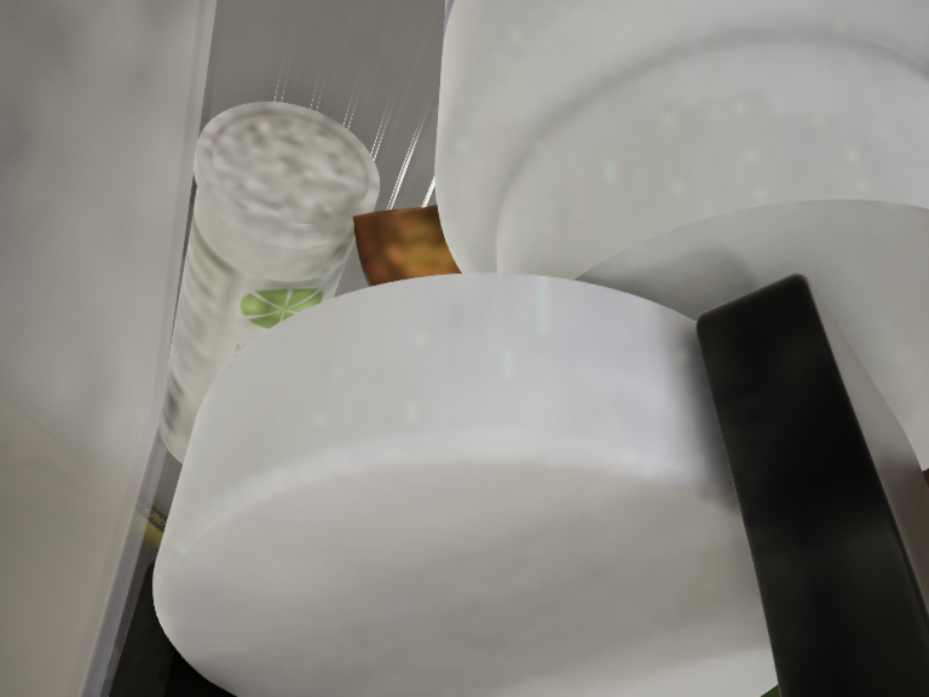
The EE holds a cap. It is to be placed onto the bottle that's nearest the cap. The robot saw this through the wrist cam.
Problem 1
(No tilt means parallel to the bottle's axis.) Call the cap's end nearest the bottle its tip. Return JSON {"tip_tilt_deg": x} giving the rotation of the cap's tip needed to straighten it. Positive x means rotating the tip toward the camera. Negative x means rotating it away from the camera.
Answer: {"tip_tilt_deg": 4}
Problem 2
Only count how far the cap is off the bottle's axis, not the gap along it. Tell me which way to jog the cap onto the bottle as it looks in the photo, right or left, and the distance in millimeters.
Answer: Right, 22 millimeters
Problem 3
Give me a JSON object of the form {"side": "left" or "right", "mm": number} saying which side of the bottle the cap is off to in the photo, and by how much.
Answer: {"side": "left", "mm": 22}
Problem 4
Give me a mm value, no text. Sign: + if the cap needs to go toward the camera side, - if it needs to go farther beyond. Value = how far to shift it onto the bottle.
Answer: 3
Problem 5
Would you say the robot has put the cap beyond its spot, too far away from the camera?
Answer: Yes
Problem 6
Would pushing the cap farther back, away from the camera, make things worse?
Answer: Yes
